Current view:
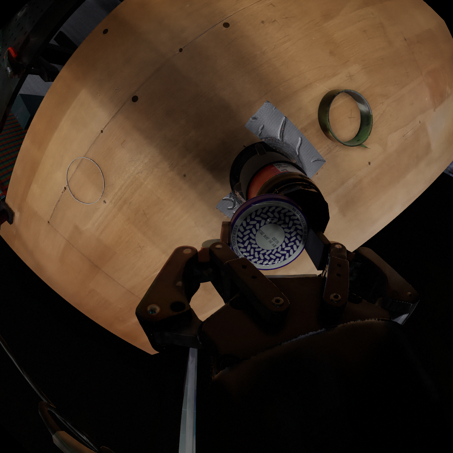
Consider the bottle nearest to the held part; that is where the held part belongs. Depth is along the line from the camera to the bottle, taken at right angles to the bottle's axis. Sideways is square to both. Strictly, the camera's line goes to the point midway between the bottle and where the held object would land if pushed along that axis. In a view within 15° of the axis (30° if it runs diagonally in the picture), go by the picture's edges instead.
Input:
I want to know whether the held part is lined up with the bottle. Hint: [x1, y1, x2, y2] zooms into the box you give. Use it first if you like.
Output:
[140, 140, 330, 330]
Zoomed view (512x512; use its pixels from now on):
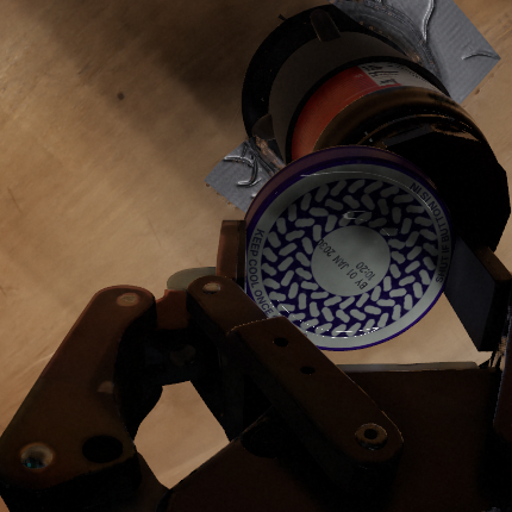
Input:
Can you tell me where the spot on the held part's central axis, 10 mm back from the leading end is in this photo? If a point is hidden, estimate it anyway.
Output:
(352, 264)
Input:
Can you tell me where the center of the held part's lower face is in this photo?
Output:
(346, 248)
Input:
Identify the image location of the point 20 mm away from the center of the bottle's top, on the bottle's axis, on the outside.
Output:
(451, 252)
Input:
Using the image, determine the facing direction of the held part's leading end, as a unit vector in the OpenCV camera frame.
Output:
[0.02, -0.43, 0.90]
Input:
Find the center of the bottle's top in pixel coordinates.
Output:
(429, 220)
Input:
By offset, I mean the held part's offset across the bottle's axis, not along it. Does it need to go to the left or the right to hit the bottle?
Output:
right
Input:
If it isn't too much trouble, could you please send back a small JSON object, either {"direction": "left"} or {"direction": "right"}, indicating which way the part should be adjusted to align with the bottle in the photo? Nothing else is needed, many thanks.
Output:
{"direction": "right"}
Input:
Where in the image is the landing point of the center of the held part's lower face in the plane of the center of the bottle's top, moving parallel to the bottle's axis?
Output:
(343, 240)
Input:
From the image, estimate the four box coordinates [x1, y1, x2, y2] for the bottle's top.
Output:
[339, 132, 510, 295]
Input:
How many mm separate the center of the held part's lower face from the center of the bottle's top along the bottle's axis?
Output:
5.1 mm
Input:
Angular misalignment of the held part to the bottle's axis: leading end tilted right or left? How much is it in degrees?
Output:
0°
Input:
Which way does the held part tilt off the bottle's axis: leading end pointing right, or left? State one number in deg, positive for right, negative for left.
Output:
0
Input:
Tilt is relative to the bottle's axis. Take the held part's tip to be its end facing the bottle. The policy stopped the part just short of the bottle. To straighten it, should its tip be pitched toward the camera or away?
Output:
Its tip should be pitched toward the camera.
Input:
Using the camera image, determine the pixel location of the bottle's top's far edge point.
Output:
(458, 284)
